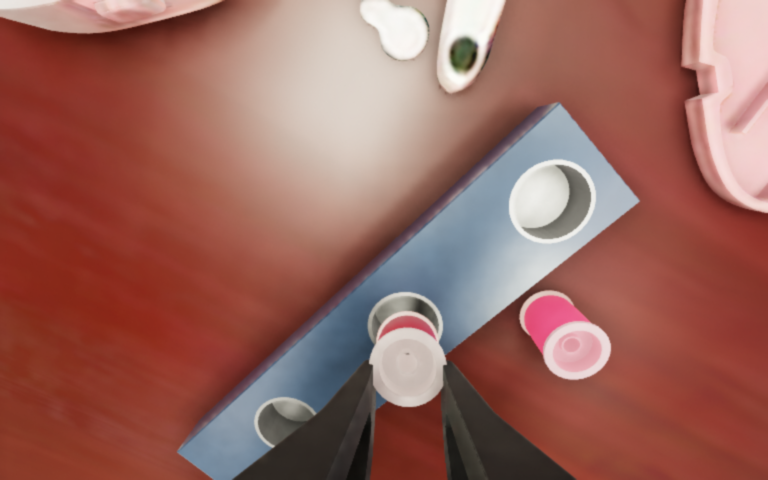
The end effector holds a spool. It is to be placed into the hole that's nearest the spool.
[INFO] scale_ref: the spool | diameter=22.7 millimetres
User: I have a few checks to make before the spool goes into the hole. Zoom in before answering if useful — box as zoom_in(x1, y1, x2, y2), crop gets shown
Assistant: zoom_in(330, 260, 500, 430)
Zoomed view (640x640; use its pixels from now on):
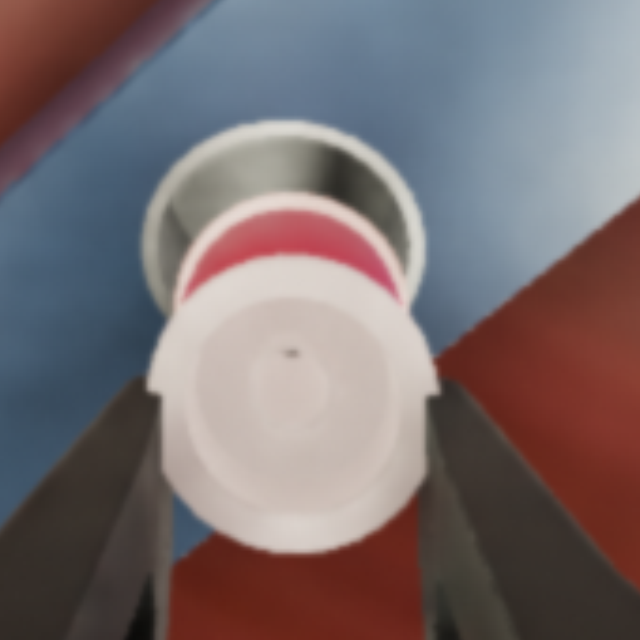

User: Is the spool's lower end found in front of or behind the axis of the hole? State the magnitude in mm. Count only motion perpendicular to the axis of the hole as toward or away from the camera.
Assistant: 3.0 mm behind

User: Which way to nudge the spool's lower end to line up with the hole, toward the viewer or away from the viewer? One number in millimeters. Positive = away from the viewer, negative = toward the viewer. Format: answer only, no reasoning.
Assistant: -3.0

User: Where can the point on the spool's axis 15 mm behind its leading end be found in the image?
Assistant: [291, 355]

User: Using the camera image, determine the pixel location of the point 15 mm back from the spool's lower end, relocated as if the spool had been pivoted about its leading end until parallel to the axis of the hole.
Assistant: [294, 402]

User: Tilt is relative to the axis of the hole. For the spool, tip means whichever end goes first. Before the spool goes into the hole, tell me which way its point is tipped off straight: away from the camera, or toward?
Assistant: Away

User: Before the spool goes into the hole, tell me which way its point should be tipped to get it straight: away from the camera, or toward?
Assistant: Toward

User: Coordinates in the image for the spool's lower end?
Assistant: [291, 307]

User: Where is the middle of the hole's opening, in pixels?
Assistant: [282, 251]

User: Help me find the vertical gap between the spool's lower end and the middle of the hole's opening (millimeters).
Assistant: 5.6

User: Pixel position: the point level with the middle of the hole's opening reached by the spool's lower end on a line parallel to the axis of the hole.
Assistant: [290, 277]

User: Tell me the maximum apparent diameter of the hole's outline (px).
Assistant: 254

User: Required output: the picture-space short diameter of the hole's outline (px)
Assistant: 225
